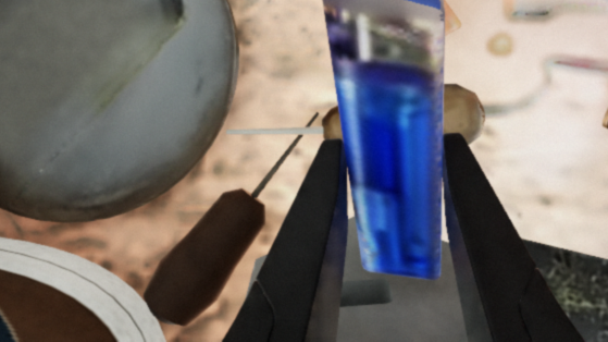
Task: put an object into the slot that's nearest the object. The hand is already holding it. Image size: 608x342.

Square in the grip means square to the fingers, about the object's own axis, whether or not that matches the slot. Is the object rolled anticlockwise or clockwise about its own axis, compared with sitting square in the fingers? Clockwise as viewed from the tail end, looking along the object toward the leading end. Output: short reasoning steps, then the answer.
Across its leading end, its midline runs from [362, 259] to [441, 269]
Square in the fingers, that would run from [360, 266] to [441, 262]
So it's rolled about 12° clockwise
Final answer: clockwise
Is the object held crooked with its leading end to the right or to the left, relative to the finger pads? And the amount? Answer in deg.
0°
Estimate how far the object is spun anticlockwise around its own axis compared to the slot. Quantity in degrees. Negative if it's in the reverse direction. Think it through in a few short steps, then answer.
Across its leading end, its midline runs from [362, 259] to [441, 269]
Matched to the slot, that would run from [360, 267] to [441, 261]
So it's rolled about 14° clockwise
Final answer: -14
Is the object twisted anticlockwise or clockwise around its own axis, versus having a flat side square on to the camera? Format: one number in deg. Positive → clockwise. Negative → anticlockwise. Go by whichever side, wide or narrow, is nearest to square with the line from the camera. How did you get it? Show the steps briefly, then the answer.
Across its leading end, its midline runs from [362, 259] to [441, 269]
Square to the camera, that would run from [360, 267] to [441, 261]
So it's rolled about 14° clockwise
Final answer: 14
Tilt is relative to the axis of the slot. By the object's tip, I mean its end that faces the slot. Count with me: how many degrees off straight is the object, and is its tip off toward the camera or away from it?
12 degrees, away from the camera.
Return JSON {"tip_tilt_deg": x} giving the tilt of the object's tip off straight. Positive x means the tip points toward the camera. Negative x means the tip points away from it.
{"tip_tilt_deg": -12}
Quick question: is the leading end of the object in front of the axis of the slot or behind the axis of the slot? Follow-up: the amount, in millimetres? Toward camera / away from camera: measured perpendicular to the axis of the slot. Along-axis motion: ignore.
in front, 6.8 mm
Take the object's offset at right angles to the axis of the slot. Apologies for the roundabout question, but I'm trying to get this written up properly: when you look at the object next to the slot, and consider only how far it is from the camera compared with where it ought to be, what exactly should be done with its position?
Move it farther from the camera
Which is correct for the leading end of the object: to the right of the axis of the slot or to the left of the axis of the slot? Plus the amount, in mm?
right, 13.8 mm
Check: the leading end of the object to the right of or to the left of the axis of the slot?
right
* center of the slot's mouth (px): [352, 293]
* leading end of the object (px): [401, 264]
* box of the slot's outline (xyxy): [314, 278, 392, 308]
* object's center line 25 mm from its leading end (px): [396, 199]
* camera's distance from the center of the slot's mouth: 17.0 cm
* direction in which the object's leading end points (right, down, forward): [0.05, 0.78, 0.63]
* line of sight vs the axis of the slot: 45°
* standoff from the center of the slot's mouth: 14.5 mm
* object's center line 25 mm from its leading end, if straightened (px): [394, 185]
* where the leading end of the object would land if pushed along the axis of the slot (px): [404, 304]
